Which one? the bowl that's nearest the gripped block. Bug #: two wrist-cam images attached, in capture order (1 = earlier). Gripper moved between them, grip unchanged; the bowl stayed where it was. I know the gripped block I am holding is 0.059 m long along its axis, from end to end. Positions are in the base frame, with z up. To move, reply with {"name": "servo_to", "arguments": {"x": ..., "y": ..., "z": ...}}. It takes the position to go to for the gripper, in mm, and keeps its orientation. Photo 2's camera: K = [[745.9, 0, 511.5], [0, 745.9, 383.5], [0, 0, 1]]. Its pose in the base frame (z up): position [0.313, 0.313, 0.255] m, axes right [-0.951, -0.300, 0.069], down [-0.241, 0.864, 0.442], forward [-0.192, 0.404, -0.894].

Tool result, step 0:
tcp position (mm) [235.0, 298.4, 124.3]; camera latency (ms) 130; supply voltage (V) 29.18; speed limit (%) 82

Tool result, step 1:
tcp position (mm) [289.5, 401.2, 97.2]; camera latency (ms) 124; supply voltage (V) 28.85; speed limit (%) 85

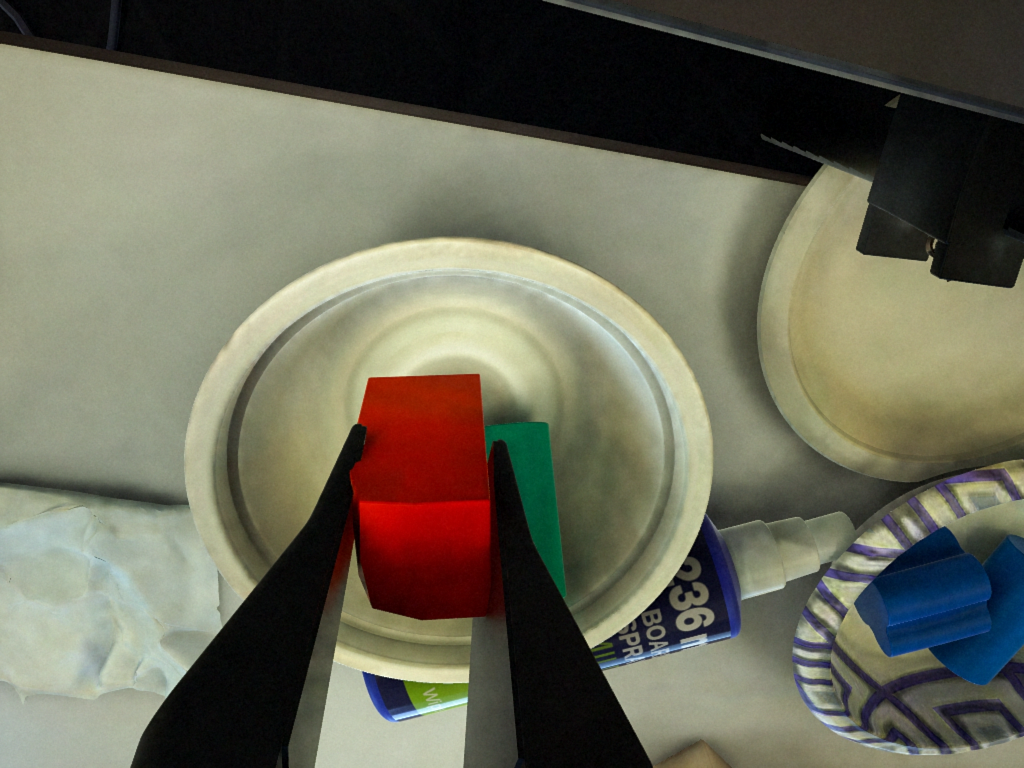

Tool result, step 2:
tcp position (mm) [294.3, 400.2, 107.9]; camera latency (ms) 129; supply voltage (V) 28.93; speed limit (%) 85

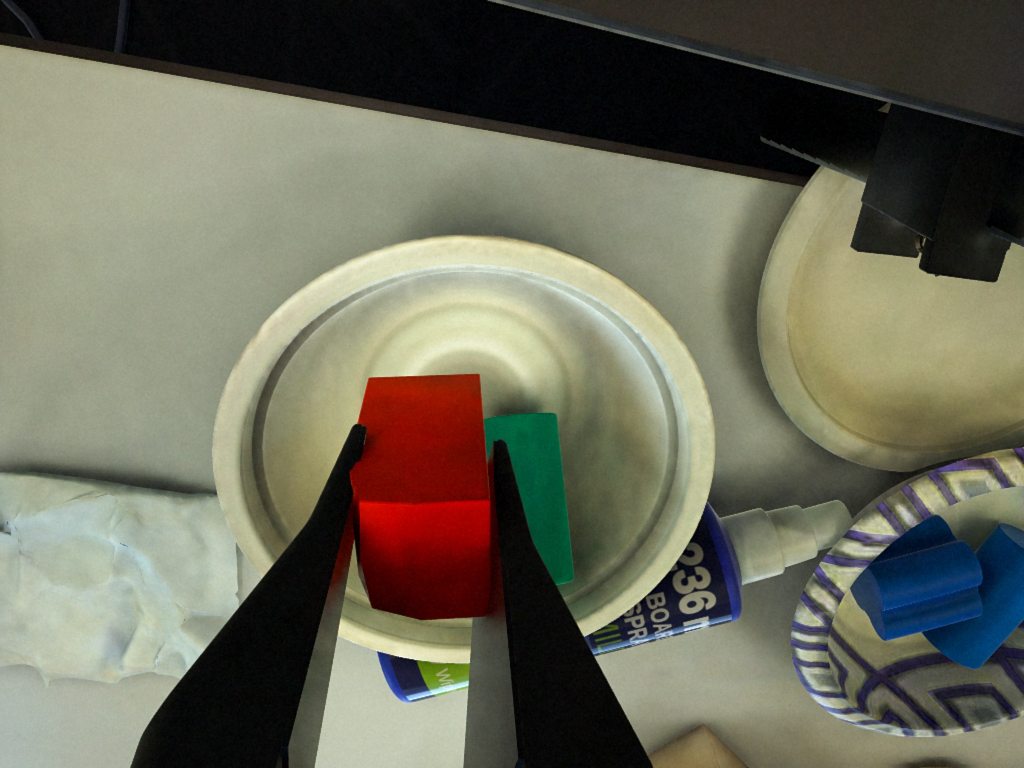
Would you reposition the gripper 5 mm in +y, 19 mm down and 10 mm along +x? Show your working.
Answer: Now at [294.3, 400.2, 107.9]
Move by [10.0, 5.0, -19.0]
x: 294.3 + 10.0 = 304.3
y: 400.2 + 5.0 = 405.2
z: 107.9 - 19.0 = 88.9
Final answer: {"name": "servo_to", "arguments": {"x": 304.3, "y": 405.2, "z": 88.9}}

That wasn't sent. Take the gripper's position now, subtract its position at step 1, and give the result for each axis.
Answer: [4.8, -1.0, 10.7]

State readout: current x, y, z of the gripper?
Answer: [294.3, 400.2, 107.9]
